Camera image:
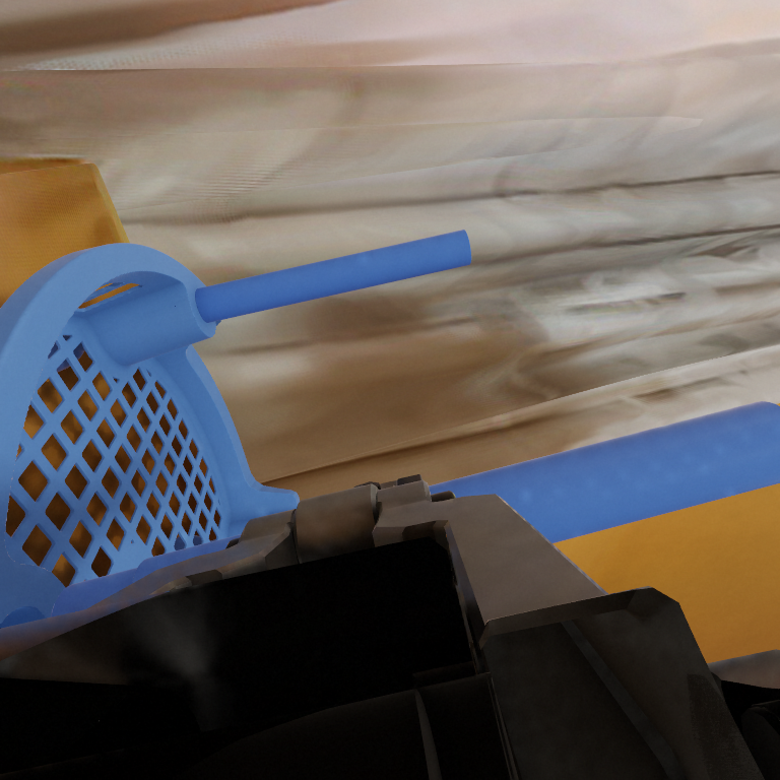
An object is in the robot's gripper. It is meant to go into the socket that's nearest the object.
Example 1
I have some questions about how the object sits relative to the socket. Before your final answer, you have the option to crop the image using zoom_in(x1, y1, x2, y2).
zoom_in(0, 540, 200, 740)
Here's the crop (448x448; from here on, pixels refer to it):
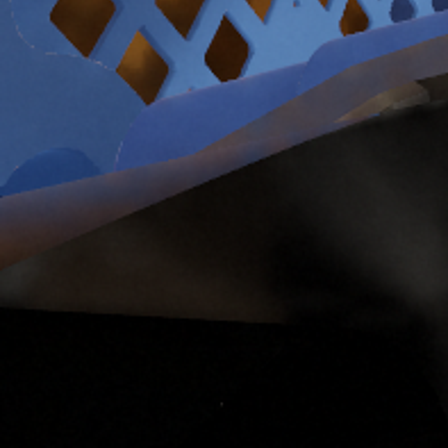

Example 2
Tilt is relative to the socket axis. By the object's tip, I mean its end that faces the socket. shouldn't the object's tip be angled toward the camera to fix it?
no

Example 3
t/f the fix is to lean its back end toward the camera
true

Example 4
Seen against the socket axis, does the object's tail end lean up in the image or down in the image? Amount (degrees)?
2° up

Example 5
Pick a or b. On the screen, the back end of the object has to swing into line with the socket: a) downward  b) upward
a
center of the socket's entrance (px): [52, 240]
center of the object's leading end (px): [161, 185]
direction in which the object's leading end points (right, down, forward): [-0.97, 0.24, -0.05]
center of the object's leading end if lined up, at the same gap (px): [161, 216]
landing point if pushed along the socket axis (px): [53, 209]
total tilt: 3°
